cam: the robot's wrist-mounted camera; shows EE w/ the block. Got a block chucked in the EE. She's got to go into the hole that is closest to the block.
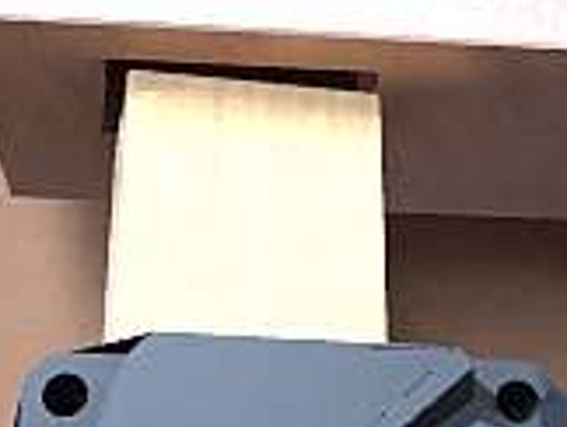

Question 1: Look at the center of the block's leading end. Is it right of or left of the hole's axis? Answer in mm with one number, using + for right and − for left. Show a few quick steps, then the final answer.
Leading end at [243, 124], hole at [233, 104]
Gap along the axis ≈ 3.4 mm
Pushed straight in, it lands at [244, 104]
Its miss has a component of 11.1 px right
Scale that way ≈ 6.29 px/mm
Offset = 11.1 / 6.29 = 1.8 mm
Answer: 1.8
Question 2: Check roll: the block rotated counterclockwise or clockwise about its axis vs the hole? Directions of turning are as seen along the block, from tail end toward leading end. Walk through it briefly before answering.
Across its leading end, its midline runs from [121, 113] to [362, 135]
Matched to the hole, that would run from [121, 119] to [364, 129]
So it's rolled about 6° clockwise
Answer: clockwise
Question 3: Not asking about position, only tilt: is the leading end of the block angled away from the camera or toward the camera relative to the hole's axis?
away
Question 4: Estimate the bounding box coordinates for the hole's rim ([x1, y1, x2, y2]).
[89, 57, 379, 145]
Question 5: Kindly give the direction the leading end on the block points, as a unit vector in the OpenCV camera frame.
[-0.03, -0.89, 0.46]
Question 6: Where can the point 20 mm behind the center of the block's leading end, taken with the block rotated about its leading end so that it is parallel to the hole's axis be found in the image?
[239, 245]
